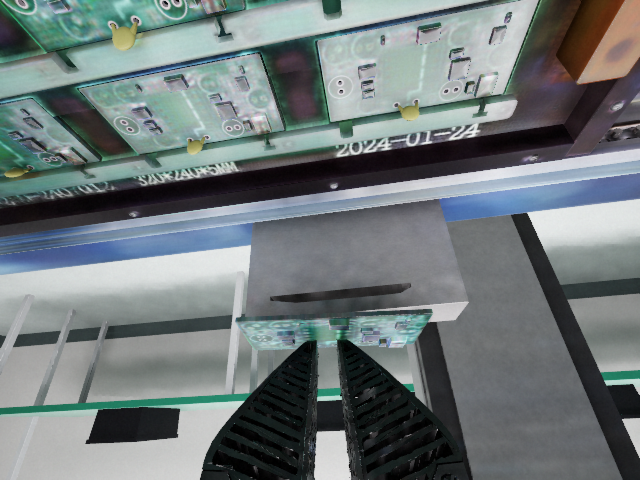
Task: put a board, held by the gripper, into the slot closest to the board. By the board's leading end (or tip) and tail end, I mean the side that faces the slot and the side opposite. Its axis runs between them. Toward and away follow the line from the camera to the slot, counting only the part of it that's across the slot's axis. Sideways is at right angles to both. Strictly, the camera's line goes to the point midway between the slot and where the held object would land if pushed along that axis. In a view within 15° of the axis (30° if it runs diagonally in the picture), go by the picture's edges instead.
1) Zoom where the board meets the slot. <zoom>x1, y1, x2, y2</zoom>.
<zoom>160, 170, 470, 480</zoom>
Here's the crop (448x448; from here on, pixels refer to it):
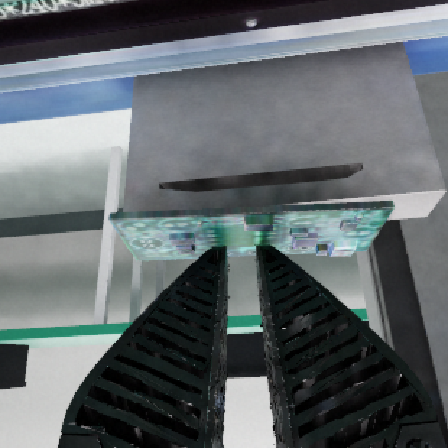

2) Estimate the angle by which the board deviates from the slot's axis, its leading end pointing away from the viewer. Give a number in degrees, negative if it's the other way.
-3.1

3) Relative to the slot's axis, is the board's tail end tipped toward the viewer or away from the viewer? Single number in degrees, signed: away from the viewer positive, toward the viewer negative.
+3.1

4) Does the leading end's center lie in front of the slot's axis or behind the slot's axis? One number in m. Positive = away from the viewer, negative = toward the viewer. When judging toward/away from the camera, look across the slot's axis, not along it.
-0.0227

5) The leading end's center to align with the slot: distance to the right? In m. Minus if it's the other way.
+0.0116

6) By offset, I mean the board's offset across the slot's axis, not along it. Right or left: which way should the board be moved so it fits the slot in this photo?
right

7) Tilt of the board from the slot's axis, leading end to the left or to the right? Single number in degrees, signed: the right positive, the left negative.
-9.3

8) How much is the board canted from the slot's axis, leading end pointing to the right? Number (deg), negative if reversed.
-9.3

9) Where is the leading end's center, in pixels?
(251, 256)

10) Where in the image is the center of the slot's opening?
(258, 179)

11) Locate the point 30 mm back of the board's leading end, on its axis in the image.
(251, 216)

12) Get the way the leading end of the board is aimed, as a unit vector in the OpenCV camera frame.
[0.04, 0.59, 0.81]

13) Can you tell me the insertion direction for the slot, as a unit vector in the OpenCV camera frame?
[0.17, 0.49, 0.86]

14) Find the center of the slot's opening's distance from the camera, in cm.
15.0 cm

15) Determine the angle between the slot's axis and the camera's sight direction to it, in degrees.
20.6°

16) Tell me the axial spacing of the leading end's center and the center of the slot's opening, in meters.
0.0070 m

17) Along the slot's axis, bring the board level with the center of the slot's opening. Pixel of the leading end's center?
(254, 260)
